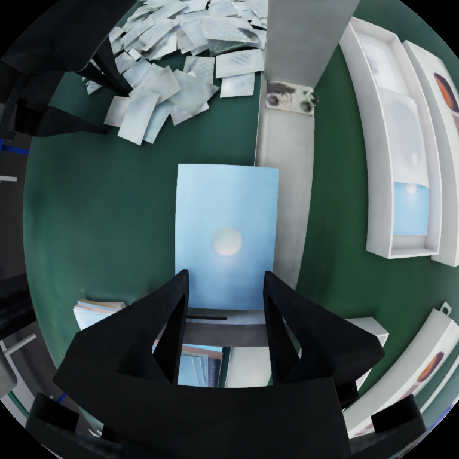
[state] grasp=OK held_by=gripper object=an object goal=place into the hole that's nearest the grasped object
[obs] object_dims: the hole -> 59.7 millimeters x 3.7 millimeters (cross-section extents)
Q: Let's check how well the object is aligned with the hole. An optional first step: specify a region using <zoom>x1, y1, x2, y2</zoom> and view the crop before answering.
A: <zoom>80, 130, 360, 410</zoom>
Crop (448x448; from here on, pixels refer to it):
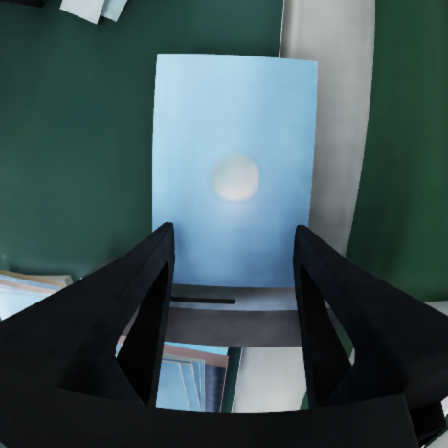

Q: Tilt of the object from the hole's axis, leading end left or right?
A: Left

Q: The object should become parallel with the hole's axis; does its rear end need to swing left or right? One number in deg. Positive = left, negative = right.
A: 5

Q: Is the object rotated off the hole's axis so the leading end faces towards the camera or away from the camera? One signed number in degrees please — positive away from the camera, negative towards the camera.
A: 1

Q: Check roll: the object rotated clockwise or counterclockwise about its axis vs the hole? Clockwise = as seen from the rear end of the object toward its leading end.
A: Counterclockwise

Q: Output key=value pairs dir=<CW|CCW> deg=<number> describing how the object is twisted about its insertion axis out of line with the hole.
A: dir=CCW deg=7

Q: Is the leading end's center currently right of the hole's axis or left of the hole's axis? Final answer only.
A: Right
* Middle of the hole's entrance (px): (159,297)
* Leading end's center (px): (227,286)
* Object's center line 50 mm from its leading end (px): (233,157)
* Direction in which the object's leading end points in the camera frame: [-0.05, 0.99, 0.10]
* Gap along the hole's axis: 3.9 mm
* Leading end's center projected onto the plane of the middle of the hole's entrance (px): (228,294)
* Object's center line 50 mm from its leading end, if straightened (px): (221,157)
